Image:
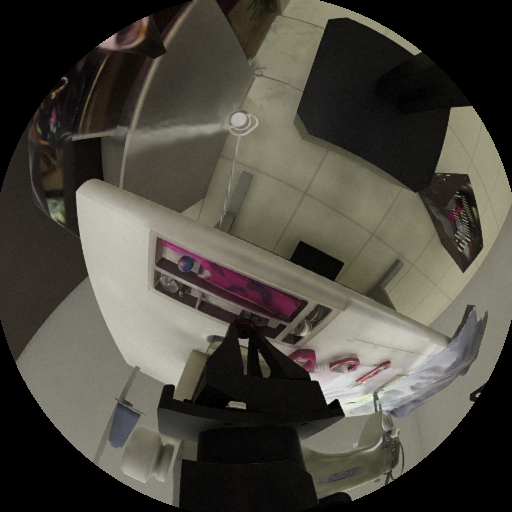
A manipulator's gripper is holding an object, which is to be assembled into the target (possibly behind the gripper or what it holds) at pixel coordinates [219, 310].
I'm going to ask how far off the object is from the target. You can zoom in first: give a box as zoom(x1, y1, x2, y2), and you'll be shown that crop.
zoom(140, 240, 320, 420)
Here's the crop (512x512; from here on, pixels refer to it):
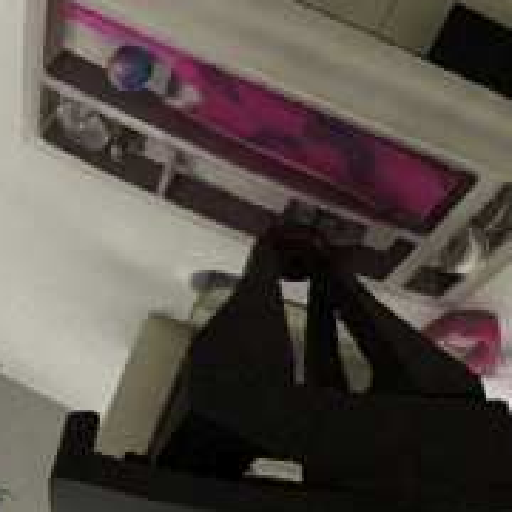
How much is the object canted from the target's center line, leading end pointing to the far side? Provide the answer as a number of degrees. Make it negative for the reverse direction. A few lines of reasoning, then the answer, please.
Leading end at (295, 242)
10 mm back along its center line: (295, 264)
If it were straight, that would be at (289, 267)
The difference has a component of 3.1 px to the near side
At about 1.7 px/mm, that's 3.1 / 1.7 = 1.8 mm
Its tail end leans asin(1.8 / 10) = 10° that way, so its leading end points to the far side
Final answer: 10
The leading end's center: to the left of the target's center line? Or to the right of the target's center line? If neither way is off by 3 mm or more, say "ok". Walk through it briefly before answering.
Leading end at (295, 242), target at (227, 200)
Gap along the axis ≈ 9.7 mm
Pushed straight in, it lands at (300, 220)
Its miss has a component of 76.0 px right
Scale that way ≈ 2.92 px/mm
Offset = 76.0 / 2.92 = 26.0 mm
Final answer: right
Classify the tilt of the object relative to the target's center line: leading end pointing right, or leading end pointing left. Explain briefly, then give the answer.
Leading end at (295, 242)
10 mm back along its center line: (295, 264)
If it were straight, that would be at (289, 267)
The difference has a component of 4.4 px right
At about 3.16 px/mm, that's 4.4 / 3.16 = 1.4 mm
Its tail end leans asin(1.4 / 10) = 8° that way, so its leading end points left
Final answer: left
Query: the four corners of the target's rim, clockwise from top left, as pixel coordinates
(176, 148), (301, 200), (273, 244), (161, 198)
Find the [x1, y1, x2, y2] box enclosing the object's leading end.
[264, 220, 326, 263]
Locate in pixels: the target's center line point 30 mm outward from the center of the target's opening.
(201, 270)
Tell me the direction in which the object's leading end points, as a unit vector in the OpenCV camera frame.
[-0.05, -0.40, 0.92]
